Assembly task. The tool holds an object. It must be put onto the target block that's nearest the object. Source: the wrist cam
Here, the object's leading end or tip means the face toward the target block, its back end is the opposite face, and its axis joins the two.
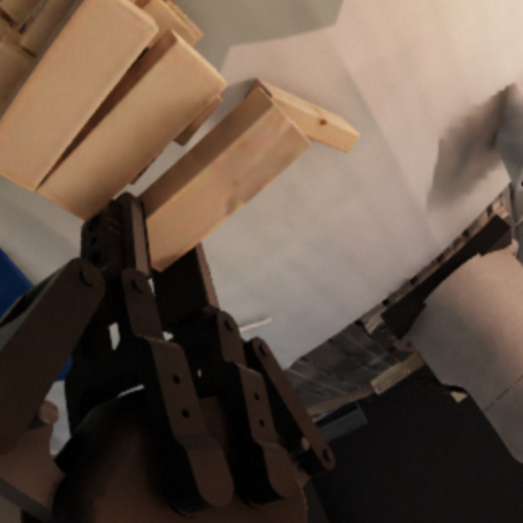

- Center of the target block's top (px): (127, 142)
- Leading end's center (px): (202, 175)
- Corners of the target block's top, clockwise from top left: (178, 37), (230, 85), (87, 224), (33, 191)
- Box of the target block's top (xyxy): [33, 37, 230, 224]
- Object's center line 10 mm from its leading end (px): (209, 191)
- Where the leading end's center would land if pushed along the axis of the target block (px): (201, 173)
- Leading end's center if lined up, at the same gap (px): (127, 143)
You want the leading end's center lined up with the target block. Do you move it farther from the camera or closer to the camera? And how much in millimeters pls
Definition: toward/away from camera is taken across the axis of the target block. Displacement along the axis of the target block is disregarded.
Closer, 23.0 mm
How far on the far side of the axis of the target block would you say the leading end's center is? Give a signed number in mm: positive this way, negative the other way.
+23.0
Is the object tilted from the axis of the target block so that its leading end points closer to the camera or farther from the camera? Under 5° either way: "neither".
neither
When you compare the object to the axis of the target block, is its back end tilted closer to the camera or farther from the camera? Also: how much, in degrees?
0°
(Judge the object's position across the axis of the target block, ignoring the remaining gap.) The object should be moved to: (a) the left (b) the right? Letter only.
a
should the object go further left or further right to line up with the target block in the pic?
further left
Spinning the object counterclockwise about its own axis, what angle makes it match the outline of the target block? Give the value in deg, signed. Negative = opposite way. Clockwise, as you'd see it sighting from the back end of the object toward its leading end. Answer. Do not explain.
+2
